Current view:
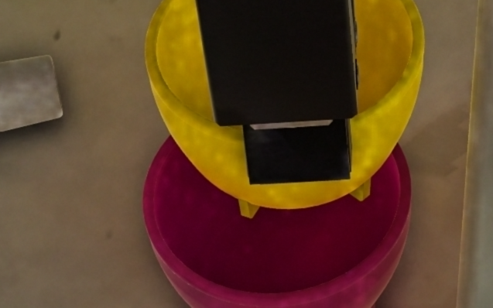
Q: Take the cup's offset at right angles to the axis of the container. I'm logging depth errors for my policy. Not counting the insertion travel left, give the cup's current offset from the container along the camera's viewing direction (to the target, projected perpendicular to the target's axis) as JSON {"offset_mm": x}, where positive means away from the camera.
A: {"offset_mm": 8.7}
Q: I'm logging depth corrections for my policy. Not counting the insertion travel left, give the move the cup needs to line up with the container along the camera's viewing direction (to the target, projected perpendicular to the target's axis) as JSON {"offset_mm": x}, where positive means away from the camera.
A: {"offset_mm": -8.7}
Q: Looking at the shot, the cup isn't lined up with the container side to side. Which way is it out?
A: Right
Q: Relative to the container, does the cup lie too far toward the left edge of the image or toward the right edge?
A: It lies too far toward the right edge.
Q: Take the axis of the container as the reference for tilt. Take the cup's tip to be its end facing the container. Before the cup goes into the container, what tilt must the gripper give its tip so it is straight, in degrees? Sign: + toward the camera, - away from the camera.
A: -4.6°
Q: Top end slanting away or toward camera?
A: away
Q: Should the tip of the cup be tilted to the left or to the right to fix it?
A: The tip should be tilted to the right.
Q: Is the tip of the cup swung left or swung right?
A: It's swung left.
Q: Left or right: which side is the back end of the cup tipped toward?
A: Right
